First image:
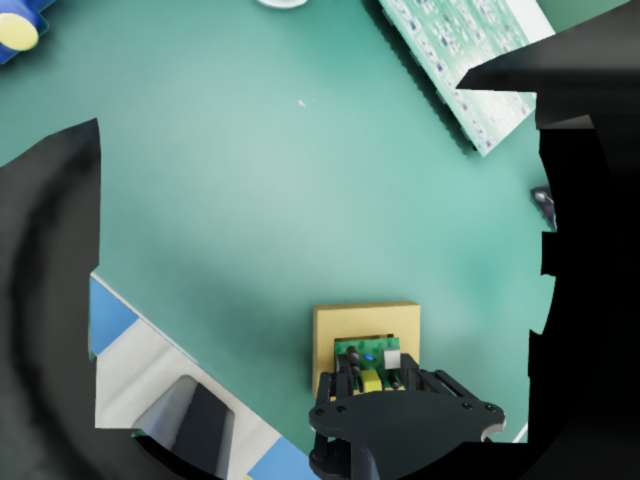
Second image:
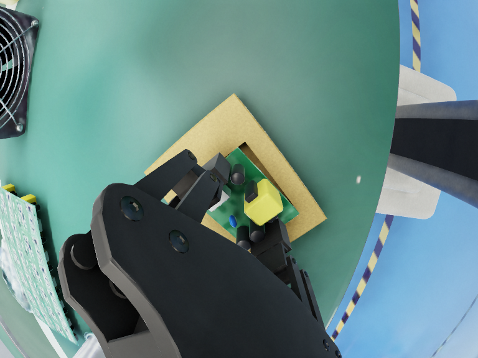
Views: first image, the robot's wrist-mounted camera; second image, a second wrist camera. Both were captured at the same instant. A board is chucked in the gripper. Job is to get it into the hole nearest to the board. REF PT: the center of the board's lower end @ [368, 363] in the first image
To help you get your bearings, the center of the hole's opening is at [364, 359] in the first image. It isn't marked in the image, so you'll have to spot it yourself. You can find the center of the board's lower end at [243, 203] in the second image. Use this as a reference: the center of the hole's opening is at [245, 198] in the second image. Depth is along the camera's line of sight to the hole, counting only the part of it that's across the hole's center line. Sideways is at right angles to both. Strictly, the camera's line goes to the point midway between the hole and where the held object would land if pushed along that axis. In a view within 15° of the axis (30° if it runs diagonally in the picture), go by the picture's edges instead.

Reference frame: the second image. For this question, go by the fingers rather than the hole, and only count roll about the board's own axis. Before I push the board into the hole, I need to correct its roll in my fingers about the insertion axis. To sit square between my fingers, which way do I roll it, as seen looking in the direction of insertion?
Clockwise

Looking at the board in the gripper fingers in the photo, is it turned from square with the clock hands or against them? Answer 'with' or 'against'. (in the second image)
against

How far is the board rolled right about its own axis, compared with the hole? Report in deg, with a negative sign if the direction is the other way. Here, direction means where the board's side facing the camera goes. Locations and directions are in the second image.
-3.8

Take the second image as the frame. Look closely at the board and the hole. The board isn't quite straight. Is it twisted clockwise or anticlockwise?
anticlockwise

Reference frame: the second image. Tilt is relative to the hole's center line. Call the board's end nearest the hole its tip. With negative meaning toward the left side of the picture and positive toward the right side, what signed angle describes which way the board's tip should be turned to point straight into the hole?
+7.7°

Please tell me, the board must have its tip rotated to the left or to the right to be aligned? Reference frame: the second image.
To the right.

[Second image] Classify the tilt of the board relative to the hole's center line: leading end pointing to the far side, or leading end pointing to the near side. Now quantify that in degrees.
Near side, 9.1°

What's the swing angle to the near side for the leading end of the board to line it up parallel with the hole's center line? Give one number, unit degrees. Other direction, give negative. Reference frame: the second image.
-9.1

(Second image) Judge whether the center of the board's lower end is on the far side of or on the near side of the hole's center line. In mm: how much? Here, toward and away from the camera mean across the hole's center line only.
Far side, 0.5 mm
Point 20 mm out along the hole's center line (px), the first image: [375, 373]
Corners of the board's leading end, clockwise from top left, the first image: [334, 341], [398, 337], [401, 385], [337, 390]
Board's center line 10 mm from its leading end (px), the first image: [371, 370]
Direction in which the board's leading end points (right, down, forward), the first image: [-0.02, 0.02, 1.00]
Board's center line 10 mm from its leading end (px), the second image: [243, 214]
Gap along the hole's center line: 7.5 mm
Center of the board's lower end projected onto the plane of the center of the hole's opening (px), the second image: [245, 198]
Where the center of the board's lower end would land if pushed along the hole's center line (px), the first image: [364, 359]

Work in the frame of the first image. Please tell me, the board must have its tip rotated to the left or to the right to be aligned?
To the left.
